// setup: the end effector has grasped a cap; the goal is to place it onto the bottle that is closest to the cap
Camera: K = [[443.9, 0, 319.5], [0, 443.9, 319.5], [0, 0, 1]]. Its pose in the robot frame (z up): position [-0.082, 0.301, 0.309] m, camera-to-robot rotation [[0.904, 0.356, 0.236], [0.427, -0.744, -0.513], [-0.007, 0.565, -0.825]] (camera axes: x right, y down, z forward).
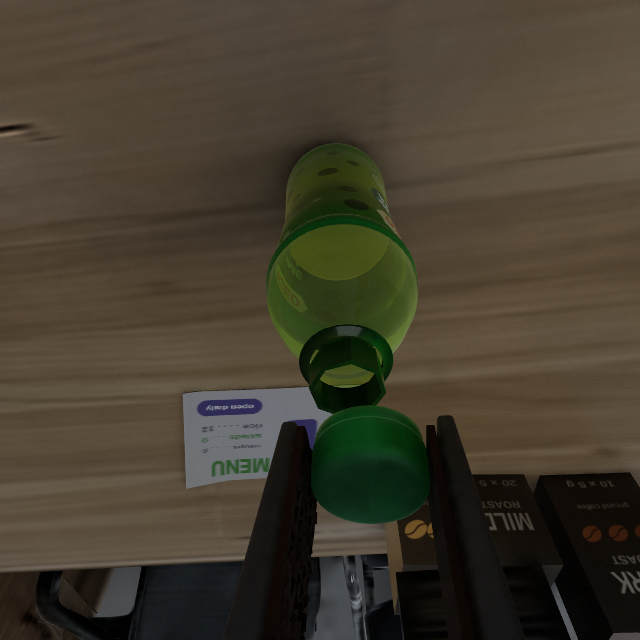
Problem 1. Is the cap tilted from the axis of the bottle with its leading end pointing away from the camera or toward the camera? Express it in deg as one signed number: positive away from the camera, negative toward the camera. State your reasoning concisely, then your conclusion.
Leading end at [368, 443]
10 mm back along its center line: [369, 474]
If it were straight, that would be at [371, 474]
The difference has a component of 0.2 px toward the camera
At about 2.47 px/mm, that's 0.2 / 2.47 = 0.1 mm
Its back end leans asin(0.1 / 10) = 1° that way, so its leading end points away from the camera
Final answer: +1

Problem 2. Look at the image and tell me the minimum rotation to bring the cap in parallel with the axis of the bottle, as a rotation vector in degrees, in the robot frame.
[-1, 3, 0]

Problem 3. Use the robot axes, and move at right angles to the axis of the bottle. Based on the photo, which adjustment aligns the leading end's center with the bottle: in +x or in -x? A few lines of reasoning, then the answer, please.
Move right ≈ -4.8 mm, along [0.85, 0.52, 0.00]
Move away from the camera ≈ 1.8 mm, along [0.52, -0.85, 0.00]
x: -4.8 × 0.85 + 1.8 × 0.52 = -3.1 mm
Final answer: -x

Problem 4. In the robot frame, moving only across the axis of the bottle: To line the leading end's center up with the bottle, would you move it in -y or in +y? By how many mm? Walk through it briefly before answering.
Move right ≈ -4.8 mm, along [0.85, 0.52, 0.00]
Move away from the camera ≈ 1.8 mm, along [0.52, -0.85, 0.00]
y: -4.8 × 0.52 + 1.8 × -0.85 = -4.0 mm
Final answer: -y, 4.0 mm

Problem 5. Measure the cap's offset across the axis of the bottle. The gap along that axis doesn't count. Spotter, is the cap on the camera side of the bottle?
Yes

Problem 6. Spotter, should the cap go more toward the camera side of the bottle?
No

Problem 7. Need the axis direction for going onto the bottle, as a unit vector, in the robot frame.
[0.00, 0.00, -1.00]

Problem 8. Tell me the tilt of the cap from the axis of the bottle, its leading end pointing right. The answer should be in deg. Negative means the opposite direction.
+3

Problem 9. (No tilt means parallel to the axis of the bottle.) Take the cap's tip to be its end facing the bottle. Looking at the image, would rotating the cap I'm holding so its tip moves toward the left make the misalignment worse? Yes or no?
No

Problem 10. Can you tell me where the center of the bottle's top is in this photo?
[347, 390]

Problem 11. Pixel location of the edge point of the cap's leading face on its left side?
[315, 444]

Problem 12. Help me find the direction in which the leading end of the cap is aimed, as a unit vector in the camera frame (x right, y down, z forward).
[0.06, -0.56, 0.82]

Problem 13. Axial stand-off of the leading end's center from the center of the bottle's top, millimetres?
23.1 mm

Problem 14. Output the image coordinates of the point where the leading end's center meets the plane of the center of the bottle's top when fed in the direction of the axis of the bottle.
[362, 385]
